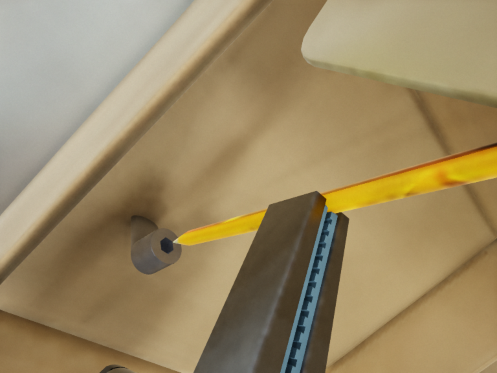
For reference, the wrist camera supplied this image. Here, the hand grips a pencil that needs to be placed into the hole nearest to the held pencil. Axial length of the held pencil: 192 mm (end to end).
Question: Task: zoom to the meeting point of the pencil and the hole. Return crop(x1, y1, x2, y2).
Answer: crop(120, 200, 220, 300)
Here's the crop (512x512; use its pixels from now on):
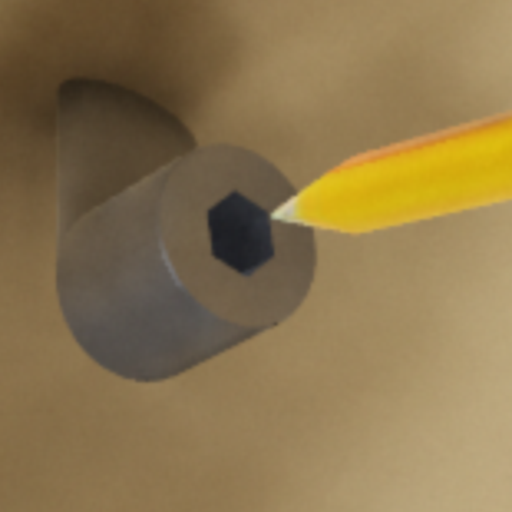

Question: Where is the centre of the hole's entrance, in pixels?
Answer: x=241, y=233

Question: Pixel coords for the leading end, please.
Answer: x=273, y=215

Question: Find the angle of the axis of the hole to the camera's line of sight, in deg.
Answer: 43°

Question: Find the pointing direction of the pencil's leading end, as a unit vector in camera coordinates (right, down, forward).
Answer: [-0.60, 0.23, 0.76]

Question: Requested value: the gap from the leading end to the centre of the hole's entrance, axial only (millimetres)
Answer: 6 mm

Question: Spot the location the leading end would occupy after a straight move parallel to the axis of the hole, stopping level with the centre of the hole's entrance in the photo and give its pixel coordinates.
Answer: x=240, y=234

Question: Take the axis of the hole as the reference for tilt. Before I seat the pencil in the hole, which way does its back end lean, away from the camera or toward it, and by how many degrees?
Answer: Toward the camera, by 18 degrees.

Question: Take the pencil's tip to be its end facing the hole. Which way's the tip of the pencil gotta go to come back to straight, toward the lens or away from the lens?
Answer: Toward
